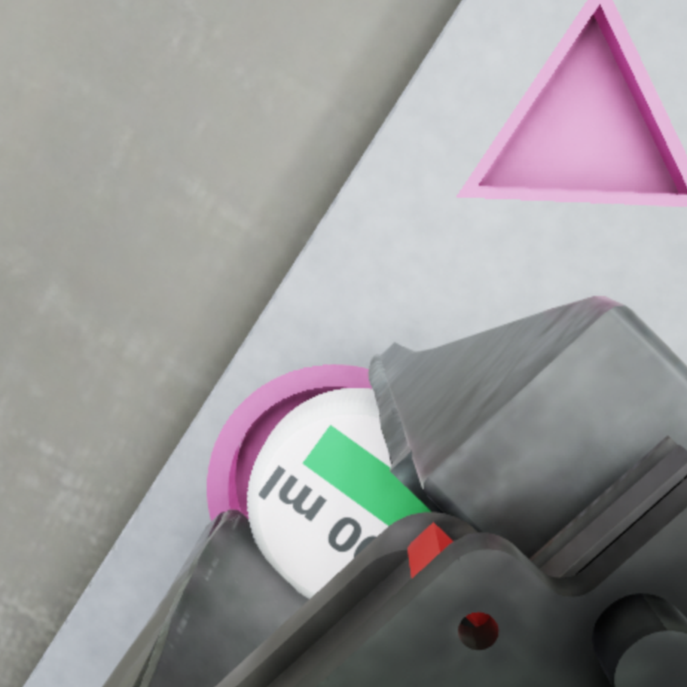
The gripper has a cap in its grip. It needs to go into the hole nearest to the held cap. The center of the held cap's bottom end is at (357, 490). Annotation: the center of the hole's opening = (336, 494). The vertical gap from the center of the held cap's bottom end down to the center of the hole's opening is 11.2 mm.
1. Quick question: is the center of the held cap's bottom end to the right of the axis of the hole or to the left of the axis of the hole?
right
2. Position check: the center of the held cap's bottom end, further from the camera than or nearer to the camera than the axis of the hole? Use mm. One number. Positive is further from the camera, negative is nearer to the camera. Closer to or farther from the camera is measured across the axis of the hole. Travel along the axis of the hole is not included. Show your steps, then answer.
Leading end at (357, 490), hole at (336, 494)
Gap along the axis ≈ 11.2 mm
Pushed straight in, it lands at (361, 471)
Its miss has a component of 28.9 px nearer to the camera
Scale that way ≈ 5.7 px/mm
Offset = 28.9 / 5.7 = 5.1 mm
So: -5.1
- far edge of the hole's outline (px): (313, 596)
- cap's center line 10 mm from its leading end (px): (354, 505)
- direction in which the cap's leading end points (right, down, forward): [0.15, -0.10, 0.98]
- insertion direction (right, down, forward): [0.15, -0.16, 0.98]
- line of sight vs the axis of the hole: 18°
